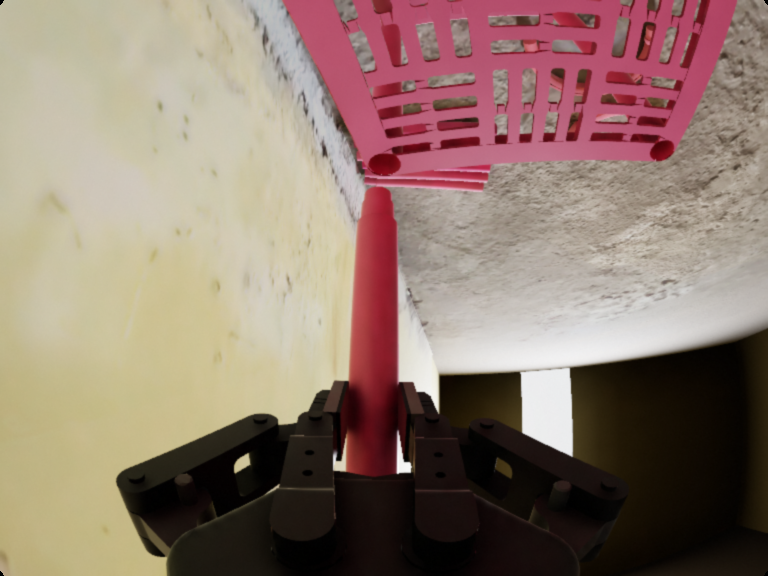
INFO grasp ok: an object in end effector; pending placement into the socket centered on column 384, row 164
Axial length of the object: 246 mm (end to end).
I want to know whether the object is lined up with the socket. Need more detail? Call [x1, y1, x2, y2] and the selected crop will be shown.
[290, 100, 480, 290]
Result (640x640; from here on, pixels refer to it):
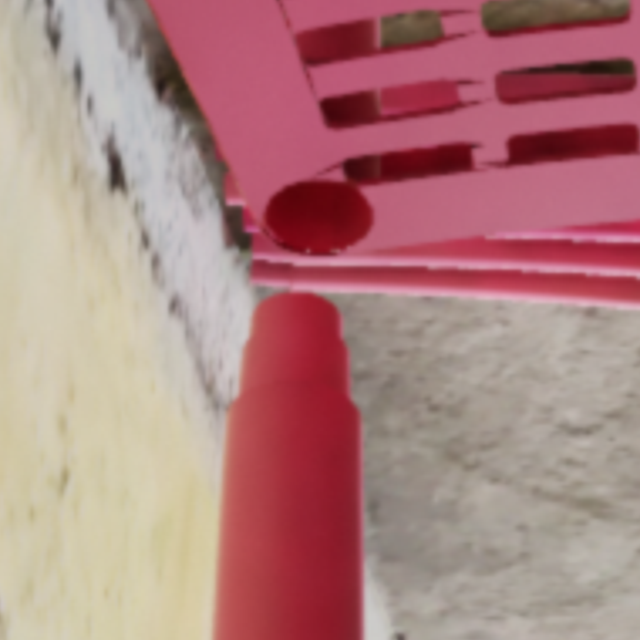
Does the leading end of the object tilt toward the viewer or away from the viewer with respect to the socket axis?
away
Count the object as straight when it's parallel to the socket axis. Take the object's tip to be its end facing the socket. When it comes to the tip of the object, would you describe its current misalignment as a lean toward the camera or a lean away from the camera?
Away
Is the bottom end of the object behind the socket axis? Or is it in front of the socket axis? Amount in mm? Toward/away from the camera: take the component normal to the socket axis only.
behind, 9.5 mm
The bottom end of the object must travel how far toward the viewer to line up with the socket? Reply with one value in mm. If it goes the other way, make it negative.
9.5
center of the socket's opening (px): [319, 216]
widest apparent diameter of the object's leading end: 93 px
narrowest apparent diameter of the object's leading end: 62 px
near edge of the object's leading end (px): [297, 291]
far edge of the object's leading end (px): [295, 353]
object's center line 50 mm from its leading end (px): [290, 543]
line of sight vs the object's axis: 48 degrees
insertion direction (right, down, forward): [0.03, -0.93, 0.36]
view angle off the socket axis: 47 degrees
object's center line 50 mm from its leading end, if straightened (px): [286, 556]
